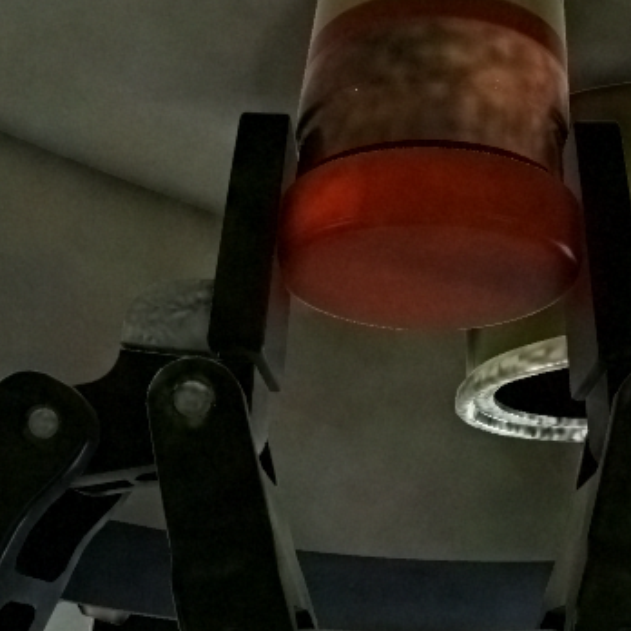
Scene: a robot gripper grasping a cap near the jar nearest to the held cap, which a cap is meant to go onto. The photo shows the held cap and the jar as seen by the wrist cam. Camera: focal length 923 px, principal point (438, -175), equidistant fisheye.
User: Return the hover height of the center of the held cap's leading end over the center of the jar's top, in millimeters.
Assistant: 2.5

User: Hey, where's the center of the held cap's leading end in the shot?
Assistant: (429, 220)

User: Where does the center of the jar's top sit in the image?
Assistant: (428, 206)

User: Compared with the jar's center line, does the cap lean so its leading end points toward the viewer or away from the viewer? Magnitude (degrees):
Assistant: 1 degree away

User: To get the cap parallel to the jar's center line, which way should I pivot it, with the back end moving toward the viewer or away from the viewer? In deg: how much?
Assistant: 1 degree away

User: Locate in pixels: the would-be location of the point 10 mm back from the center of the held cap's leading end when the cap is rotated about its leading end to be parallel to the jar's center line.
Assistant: (428, 282)

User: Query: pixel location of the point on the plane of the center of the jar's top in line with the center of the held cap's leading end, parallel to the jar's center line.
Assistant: (429, 204)
